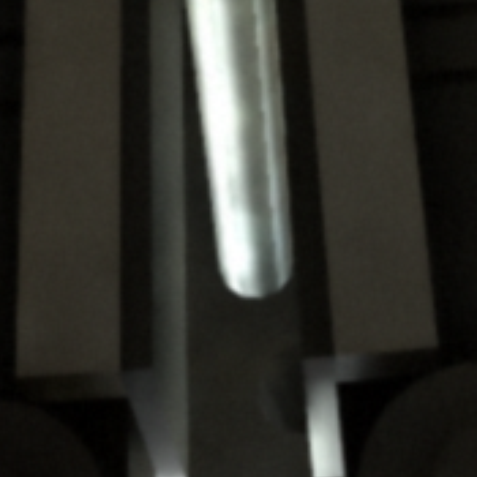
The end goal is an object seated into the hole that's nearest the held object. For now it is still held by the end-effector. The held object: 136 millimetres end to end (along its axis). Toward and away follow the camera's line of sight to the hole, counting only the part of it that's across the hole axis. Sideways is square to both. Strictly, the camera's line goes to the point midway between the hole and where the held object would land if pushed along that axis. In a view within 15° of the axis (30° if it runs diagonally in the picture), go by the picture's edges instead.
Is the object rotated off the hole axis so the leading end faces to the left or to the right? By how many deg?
Left, 9°
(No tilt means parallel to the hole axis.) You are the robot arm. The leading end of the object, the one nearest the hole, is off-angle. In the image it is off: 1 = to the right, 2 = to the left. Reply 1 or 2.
2
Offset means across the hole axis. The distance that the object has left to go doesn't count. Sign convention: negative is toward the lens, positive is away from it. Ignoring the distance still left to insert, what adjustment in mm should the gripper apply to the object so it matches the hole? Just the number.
-1.5
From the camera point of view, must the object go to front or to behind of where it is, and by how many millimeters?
To front, 1.5 mm
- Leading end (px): (256, 265)
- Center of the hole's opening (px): (305, 386)
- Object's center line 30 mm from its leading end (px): (234, 50)
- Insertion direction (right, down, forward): [0.16, 0.61, 0.78]
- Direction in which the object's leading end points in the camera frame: [0.01, 0.64, 0.77]
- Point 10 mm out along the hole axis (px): (282, 336)
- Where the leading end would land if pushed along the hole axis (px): (303, 370)
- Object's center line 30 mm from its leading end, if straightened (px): (167, 64)
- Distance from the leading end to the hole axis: 1.6 mm
